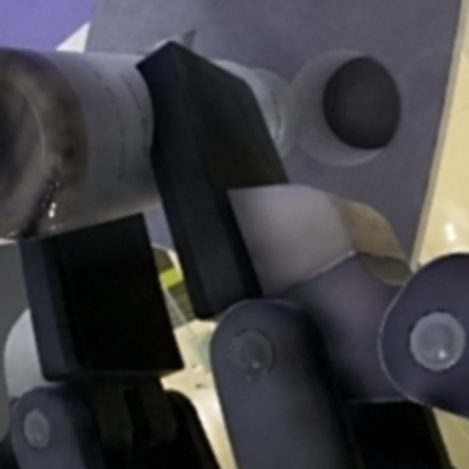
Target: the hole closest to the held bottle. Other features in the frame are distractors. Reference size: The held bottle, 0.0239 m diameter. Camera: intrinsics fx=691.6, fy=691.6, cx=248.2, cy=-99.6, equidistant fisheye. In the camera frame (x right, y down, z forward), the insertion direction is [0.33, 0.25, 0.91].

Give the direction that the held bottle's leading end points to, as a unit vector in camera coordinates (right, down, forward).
[0.41, 0.23, 0.88]

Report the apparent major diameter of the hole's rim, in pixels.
117 px

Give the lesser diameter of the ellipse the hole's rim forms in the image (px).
115 px

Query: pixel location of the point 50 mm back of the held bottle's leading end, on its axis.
(122,133)

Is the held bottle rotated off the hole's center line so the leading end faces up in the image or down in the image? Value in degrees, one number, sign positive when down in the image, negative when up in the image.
-0.9

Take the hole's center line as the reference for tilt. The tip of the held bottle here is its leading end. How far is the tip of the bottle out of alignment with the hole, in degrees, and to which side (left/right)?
4.9 degrees, right

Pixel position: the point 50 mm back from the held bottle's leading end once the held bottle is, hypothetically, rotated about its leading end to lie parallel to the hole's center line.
(147,130)

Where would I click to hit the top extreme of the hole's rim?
(341,49)

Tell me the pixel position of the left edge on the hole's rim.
(285,108)

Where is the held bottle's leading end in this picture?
(256,117)

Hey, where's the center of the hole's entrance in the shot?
(342,108)

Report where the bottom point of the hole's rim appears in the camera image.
(342,166)

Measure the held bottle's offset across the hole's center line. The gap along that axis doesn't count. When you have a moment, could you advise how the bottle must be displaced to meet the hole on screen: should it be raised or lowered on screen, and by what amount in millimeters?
Raised, 1 mm

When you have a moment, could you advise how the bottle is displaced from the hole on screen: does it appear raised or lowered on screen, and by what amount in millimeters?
Lowered, 1 mm
